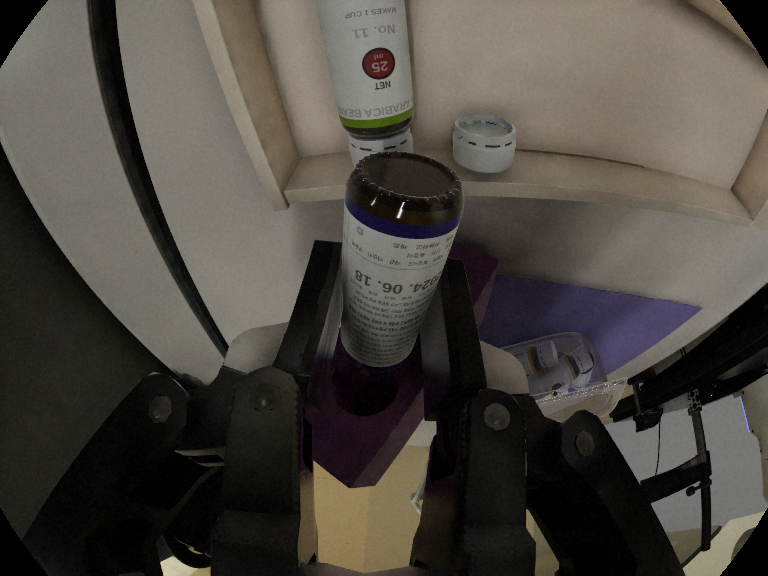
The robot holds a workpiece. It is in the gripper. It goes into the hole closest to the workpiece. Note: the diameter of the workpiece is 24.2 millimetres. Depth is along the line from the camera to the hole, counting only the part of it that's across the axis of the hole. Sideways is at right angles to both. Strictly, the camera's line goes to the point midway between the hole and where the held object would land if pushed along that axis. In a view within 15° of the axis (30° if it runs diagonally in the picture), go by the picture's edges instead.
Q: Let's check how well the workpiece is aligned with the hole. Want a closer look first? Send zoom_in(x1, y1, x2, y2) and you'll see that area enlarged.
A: zoom_in(50, 90, 480, 520)
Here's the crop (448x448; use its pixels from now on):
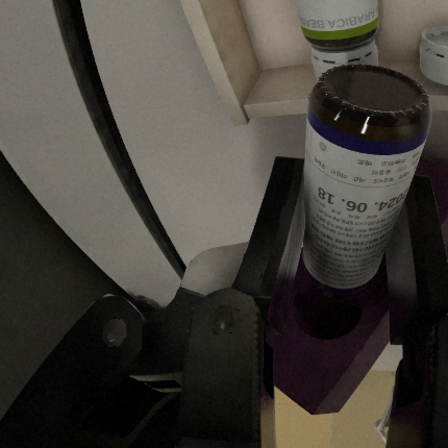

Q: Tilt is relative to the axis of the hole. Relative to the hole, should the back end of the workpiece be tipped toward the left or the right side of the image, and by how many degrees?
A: Toward the left side, 14.8 degrees

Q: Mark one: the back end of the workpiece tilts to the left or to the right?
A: right

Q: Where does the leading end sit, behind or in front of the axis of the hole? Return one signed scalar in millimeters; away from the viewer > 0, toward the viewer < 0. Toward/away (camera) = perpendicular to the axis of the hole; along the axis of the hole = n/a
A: 6.7
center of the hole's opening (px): [327, 304]
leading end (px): [337, 275]
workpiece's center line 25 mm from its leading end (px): [346, 232]
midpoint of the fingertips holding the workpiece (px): [351, 193]
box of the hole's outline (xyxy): [293, 272, 363, 339]
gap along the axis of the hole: 4.5 mm
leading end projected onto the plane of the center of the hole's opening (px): [339, 280]
